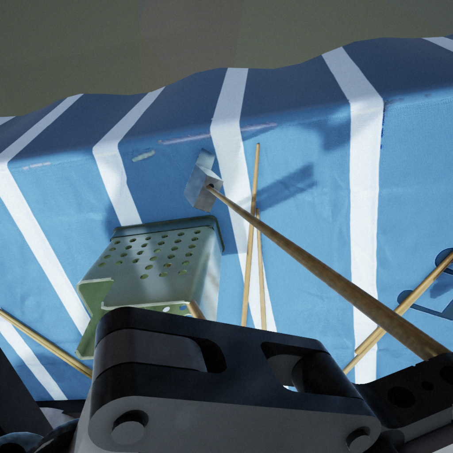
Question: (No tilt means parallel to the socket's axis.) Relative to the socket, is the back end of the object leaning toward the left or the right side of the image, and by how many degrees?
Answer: Toward the right side, 2 degrees
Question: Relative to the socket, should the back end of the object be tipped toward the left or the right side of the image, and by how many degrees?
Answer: Toward the left side, 2 degrees
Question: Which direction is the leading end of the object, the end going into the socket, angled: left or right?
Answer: left
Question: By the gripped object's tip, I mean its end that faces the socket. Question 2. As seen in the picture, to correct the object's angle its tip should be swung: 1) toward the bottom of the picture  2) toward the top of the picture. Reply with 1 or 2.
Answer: 2
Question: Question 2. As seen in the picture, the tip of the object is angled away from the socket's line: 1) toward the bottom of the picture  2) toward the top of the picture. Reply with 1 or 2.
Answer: 1
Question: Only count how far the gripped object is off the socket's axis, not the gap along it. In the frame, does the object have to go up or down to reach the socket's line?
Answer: It has to go down in the frame.
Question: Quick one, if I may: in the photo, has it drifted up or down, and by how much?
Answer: Up, 1.4 mm
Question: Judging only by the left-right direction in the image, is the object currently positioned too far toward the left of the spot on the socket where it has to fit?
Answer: Yes
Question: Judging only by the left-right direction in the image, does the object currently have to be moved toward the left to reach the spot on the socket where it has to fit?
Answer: No
